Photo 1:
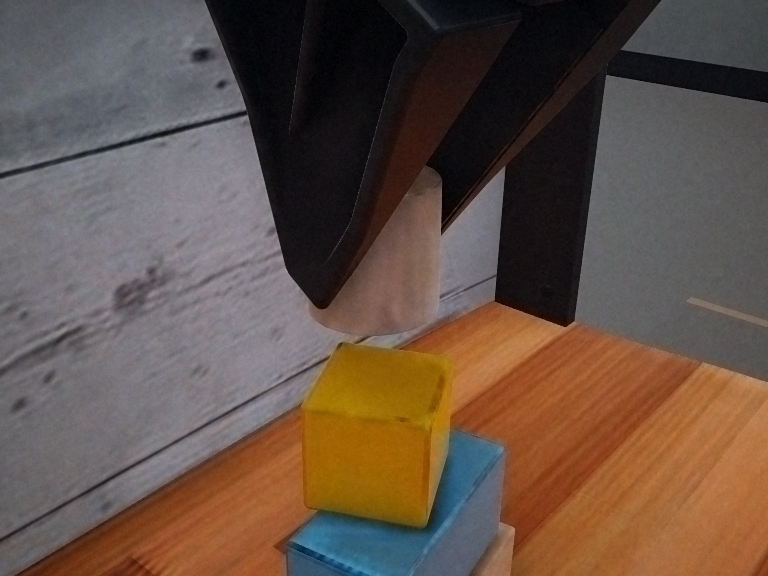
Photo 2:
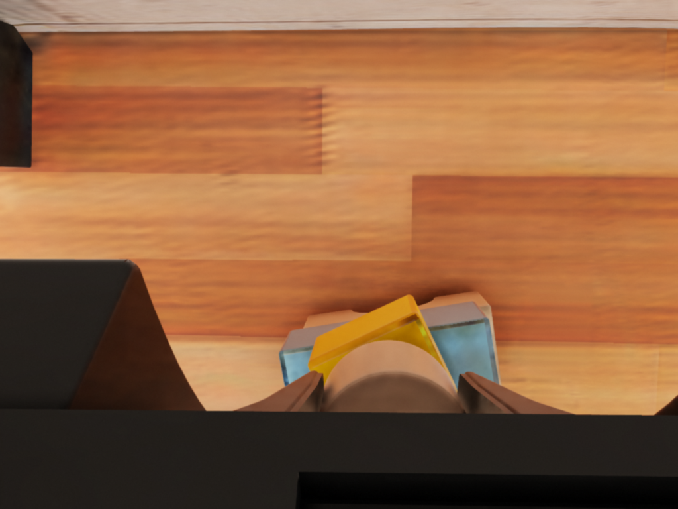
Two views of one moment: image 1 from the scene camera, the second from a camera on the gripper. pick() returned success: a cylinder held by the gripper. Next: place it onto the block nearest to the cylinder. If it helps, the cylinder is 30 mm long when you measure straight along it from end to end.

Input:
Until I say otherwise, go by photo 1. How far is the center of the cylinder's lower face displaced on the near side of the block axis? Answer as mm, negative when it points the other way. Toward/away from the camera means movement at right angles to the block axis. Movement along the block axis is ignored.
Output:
-1.4

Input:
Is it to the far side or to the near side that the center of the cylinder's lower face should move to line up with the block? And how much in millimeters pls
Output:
Near side, 1.4 mm

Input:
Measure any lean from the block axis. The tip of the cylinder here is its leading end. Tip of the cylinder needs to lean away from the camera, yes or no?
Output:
Yes

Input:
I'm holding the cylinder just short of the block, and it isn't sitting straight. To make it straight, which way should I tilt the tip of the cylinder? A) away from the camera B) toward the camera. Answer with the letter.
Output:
A

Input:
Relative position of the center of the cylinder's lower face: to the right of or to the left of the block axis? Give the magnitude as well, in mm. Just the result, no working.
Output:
Left, 1.9 mm
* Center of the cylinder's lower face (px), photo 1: (373, 307)
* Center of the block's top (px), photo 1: (380, 378)
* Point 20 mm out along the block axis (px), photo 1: (382, 301)
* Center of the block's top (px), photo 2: (387, 392)
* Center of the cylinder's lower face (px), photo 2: (388, 405)
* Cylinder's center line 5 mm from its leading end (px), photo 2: (389, 411)
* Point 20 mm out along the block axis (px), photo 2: (389, 419)
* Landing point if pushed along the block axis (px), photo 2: (386, 382)
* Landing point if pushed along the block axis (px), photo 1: (372, 375)

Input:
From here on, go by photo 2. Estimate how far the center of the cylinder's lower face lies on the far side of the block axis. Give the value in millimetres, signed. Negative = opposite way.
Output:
-2.3

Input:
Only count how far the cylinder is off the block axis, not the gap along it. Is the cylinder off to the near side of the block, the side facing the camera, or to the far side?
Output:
near

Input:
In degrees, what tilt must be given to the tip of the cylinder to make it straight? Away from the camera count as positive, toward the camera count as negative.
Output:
-2°
